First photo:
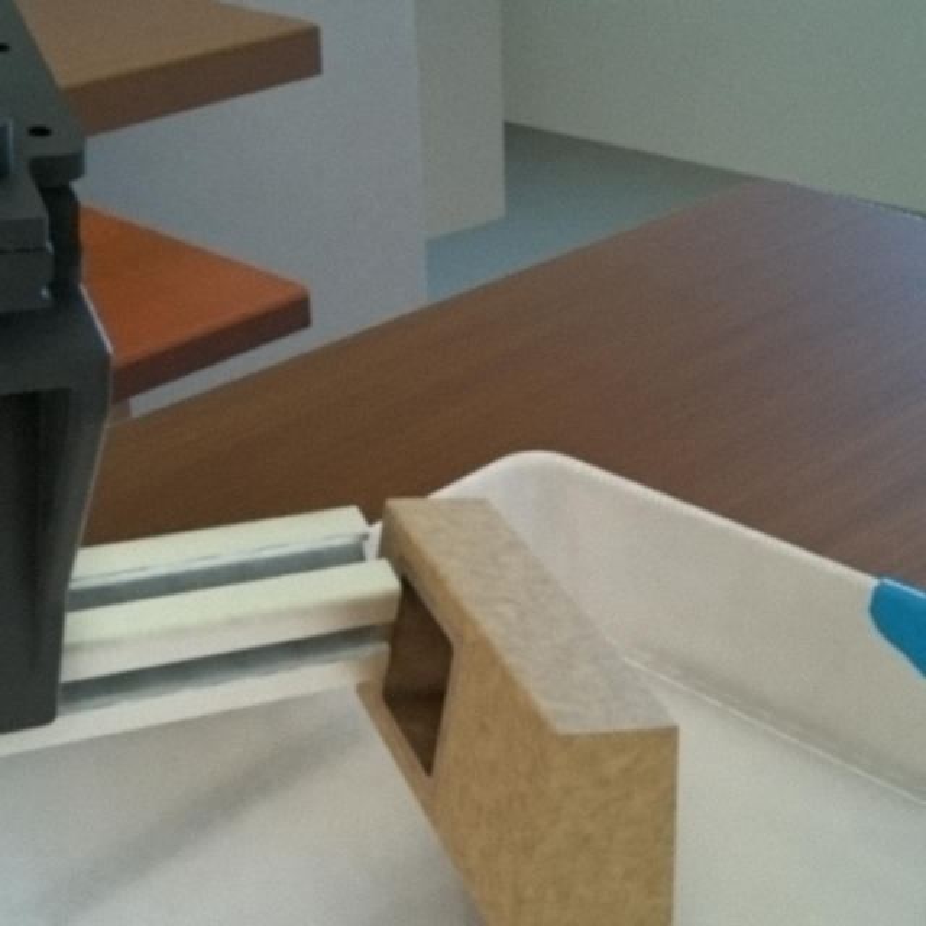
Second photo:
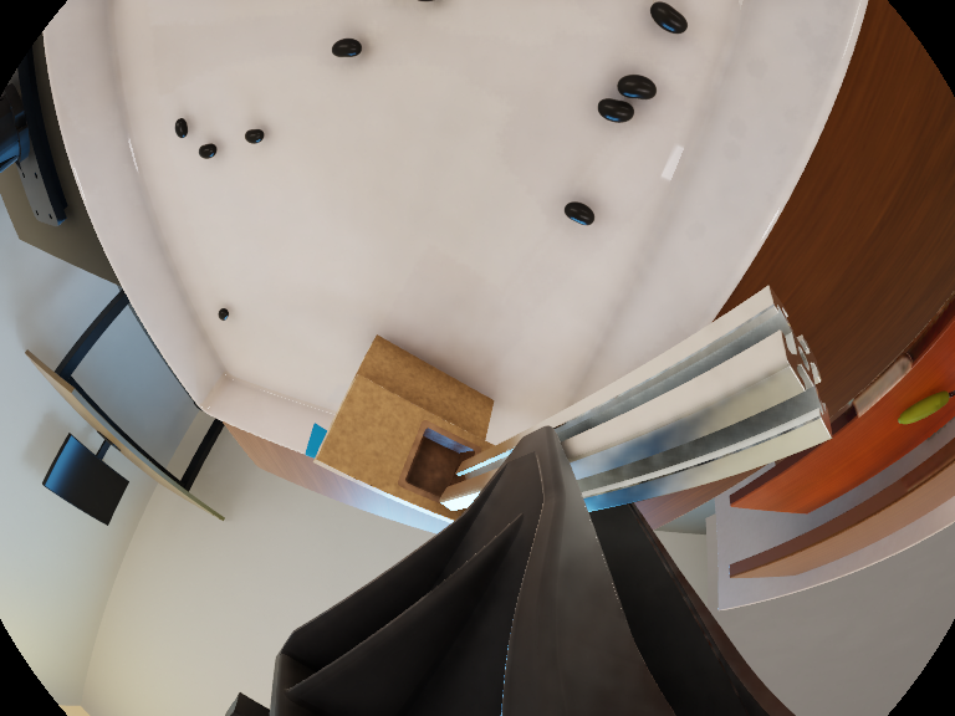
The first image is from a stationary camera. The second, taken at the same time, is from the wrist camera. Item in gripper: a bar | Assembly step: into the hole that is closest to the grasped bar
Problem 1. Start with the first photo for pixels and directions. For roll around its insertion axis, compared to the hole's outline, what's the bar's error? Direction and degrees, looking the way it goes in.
Clockwise 13°
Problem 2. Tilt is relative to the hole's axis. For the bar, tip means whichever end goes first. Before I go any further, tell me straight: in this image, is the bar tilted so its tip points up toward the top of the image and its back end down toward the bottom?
Yes
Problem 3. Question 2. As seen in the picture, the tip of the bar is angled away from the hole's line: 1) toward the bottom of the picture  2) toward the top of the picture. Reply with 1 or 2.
2
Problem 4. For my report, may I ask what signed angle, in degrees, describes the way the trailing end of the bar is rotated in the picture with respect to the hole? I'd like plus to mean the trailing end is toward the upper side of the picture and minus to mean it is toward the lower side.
-7°
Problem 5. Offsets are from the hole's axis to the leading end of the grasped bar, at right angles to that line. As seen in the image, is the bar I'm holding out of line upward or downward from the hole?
upward
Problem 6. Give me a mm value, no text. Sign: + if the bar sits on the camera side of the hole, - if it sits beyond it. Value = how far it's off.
-8.8
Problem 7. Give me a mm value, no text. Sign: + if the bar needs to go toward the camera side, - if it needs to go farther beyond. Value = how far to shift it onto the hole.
8.8
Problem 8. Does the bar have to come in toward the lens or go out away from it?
in
